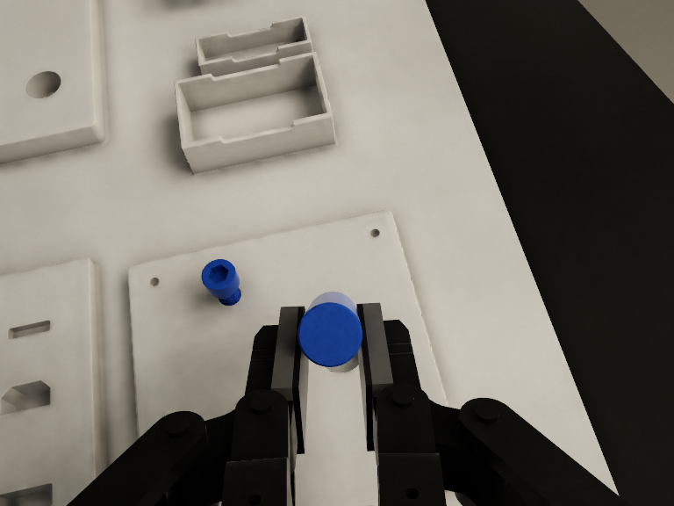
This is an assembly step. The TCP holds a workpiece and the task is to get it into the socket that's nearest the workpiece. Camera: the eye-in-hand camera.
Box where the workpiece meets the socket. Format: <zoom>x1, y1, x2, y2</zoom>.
<zoom>210, 170, 520, 480</zoom>
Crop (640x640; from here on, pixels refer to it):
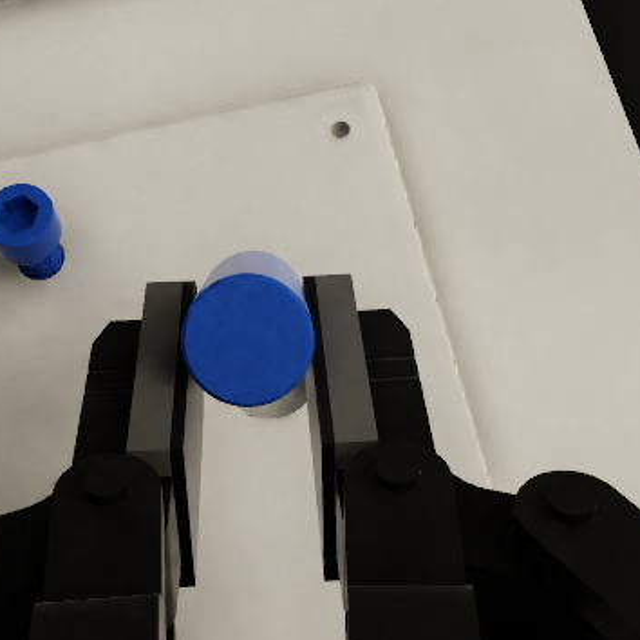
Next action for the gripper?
Swing the workpiece's top 28 degrees farther from the camera, pivoting on its bottom. Shift the workpiece 1.6 mm farther from the camera. Then slide it straight in.
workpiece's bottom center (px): (253, 302)
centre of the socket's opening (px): (269, 371)
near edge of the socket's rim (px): (279, 417)
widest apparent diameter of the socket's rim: 96 px
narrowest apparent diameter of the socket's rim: 91 px
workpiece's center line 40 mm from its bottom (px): (248, 331)
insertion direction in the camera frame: [0.08, 0.47, 0.88]
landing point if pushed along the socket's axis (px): (269, 380)
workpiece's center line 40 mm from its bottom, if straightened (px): (228, 183)
